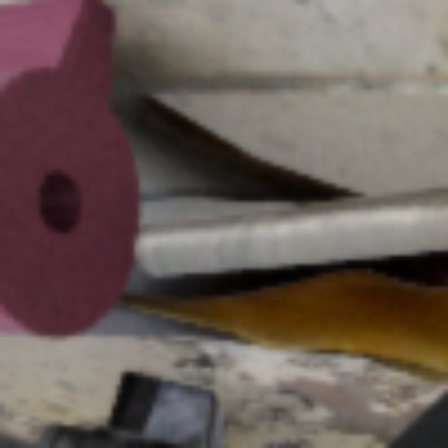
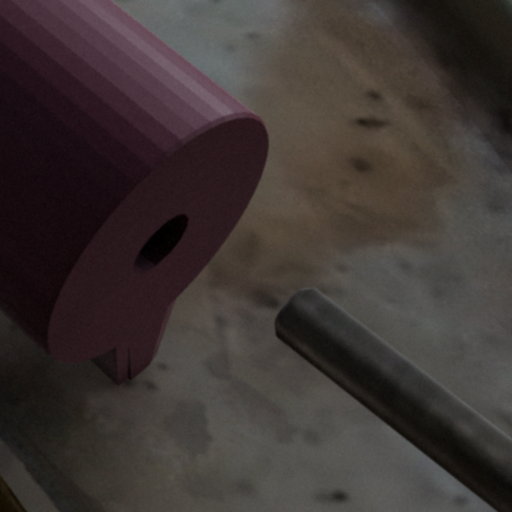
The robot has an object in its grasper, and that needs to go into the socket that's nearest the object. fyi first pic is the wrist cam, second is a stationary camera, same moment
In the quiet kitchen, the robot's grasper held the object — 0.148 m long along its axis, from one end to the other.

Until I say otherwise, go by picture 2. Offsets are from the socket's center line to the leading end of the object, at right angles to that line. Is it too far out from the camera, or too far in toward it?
Too far in toward the camera, 6.3 mm.

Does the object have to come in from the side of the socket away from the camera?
No

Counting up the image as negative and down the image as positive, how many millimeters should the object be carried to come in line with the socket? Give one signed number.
+4.5 mm

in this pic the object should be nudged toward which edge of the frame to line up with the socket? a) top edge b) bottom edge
b

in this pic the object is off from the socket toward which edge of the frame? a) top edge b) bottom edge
a

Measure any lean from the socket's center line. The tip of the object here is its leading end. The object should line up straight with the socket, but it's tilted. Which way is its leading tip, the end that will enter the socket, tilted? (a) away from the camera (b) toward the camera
b

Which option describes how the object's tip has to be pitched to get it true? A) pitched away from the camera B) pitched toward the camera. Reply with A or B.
A
